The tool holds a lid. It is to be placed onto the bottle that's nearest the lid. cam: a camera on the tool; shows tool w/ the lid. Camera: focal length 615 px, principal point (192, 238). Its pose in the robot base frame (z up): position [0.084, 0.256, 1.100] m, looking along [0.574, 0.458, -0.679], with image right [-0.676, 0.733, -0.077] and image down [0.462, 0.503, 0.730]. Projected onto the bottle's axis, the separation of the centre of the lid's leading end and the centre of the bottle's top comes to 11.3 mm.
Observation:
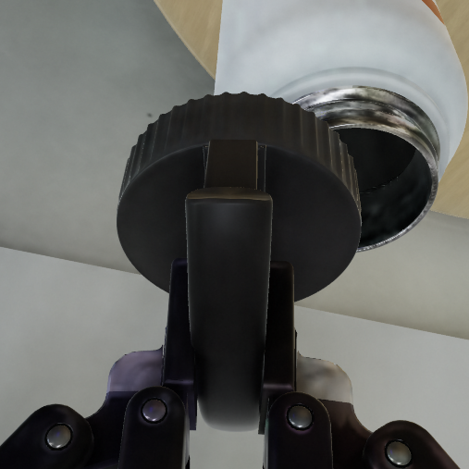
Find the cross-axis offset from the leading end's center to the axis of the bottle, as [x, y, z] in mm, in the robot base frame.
[-15.4, 33.1, 0.0]

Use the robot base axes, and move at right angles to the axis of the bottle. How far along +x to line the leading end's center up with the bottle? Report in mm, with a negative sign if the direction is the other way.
-15.4

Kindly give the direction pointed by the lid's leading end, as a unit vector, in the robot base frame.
[0.00, 0.01, -1.00]

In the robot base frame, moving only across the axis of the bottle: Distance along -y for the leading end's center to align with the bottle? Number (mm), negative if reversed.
-33.1

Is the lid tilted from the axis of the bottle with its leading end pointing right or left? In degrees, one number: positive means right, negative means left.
0

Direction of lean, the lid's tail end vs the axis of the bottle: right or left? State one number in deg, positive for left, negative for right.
0

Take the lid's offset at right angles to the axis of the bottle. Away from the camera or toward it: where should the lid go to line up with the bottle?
Away from it

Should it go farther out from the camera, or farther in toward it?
Farther out from the camera, 16.4 mm.

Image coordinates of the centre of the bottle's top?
(345, 196)

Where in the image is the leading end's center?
(238, 188)

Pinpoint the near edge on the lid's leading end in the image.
(225, 90)

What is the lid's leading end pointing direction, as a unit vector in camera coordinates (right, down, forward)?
[0.08, -0.73, 0.68]

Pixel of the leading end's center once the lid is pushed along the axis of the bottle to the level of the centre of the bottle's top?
(239, 164)
